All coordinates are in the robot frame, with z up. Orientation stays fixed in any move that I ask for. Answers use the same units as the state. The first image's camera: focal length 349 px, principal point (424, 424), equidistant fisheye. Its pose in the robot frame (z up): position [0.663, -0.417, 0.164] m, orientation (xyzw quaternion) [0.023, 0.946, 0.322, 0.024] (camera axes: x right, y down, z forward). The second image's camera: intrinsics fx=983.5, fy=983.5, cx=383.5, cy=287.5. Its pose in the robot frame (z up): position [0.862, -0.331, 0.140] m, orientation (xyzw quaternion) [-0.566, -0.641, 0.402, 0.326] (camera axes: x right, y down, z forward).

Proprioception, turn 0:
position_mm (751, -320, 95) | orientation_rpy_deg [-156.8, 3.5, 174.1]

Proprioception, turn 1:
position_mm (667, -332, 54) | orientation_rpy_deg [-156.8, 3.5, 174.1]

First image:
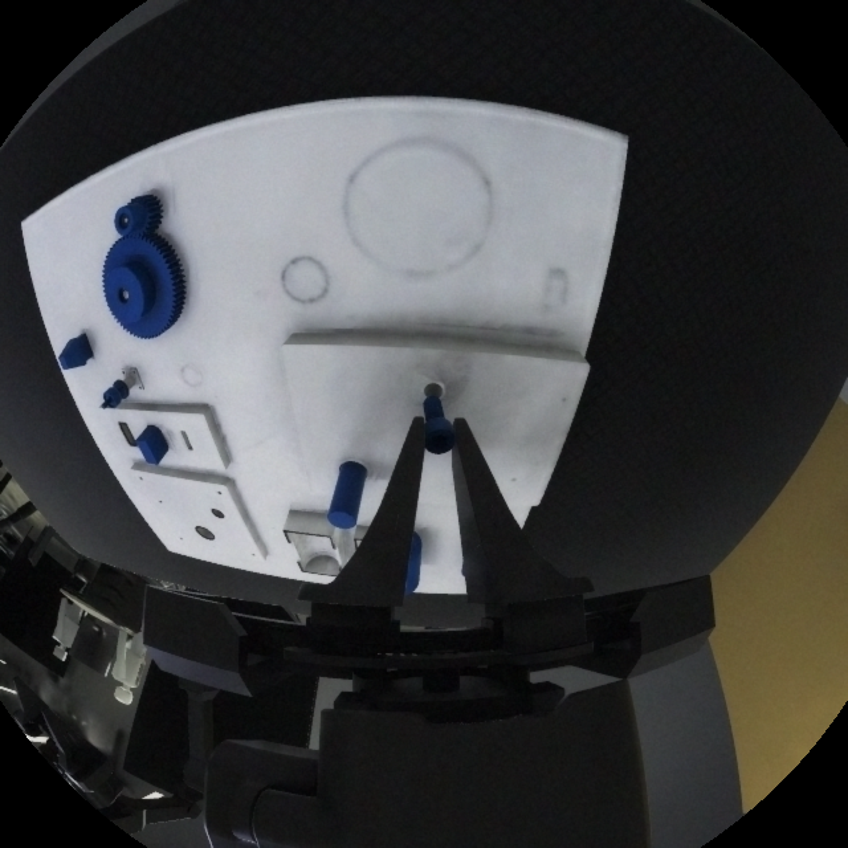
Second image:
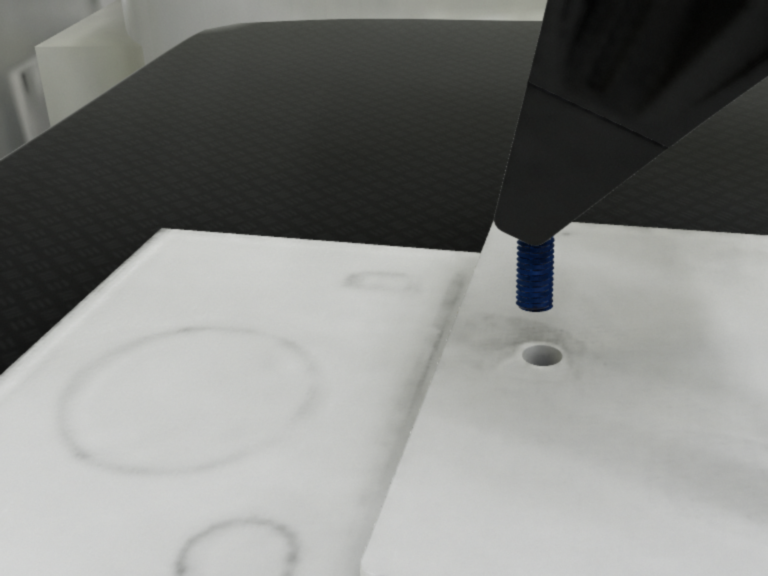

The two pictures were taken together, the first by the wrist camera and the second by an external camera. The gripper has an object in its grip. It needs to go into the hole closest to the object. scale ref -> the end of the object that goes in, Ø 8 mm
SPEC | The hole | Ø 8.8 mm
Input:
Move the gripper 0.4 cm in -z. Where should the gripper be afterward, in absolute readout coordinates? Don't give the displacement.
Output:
(667, -332, 50)
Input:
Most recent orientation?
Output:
[-156.8, 3.5, 174.1]
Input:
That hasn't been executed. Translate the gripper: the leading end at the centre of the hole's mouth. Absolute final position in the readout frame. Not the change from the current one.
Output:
(667, -330, 41)
